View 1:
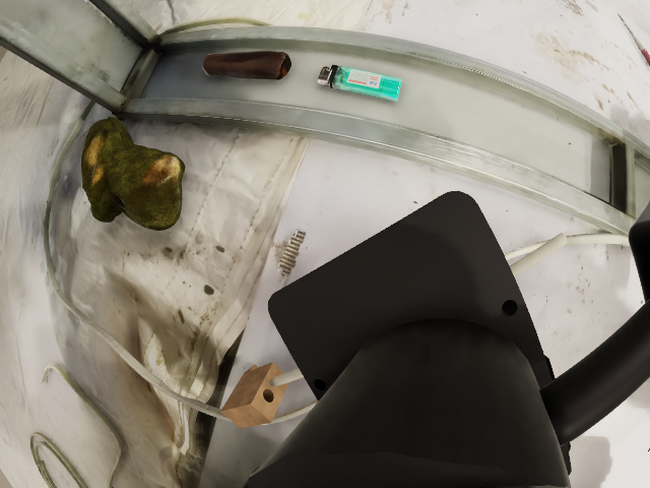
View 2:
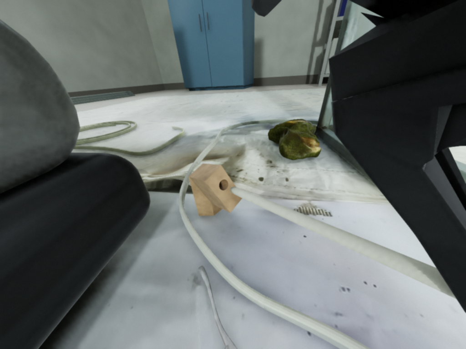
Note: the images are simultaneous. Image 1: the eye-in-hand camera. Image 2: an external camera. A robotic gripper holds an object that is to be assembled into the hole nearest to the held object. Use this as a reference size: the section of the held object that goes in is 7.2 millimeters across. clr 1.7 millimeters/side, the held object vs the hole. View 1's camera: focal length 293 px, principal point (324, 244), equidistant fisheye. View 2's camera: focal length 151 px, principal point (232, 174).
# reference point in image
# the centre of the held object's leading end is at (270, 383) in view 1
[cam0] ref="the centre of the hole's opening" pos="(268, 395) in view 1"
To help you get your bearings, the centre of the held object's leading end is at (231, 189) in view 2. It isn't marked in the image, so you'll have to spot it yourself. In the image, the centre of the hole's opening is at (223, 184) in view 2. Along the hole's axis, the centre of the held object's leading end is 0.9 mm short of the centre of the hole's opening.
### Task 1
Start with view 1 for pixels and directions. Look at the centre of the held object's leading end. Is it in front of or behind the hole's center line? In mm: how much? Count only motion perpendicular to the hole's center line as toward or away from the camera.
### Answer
5.4 mm behind
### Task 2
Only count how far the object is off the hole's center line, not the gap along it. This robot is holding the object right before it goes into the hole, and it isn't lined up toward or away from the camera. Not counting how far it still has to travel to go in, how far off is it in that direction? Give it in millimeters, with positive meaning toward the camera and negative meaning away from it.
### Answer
-5.4 mm
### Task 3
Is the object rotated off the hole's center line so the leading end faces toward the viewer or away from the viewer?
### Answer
toward
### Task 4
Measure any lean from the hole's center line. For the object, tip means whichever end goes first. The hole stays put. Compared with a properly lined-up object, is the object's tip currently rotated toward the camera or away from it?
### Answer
The tip is rotated 5.1° toward the camera.
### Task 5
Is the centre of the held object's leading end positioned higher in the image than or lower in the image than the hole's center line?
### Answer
higher
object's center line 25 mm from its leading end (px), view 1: (296, 374)
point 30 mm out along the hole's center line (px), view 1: (298, 386)
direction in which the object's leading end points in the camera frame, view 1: [-0.82, 0.49, 0.31]
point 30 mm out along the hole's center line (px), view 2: (245, 190)
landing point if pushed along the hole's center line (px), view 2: (231, 188)
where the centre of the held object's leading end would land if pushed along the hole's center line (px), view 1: (269, 383)
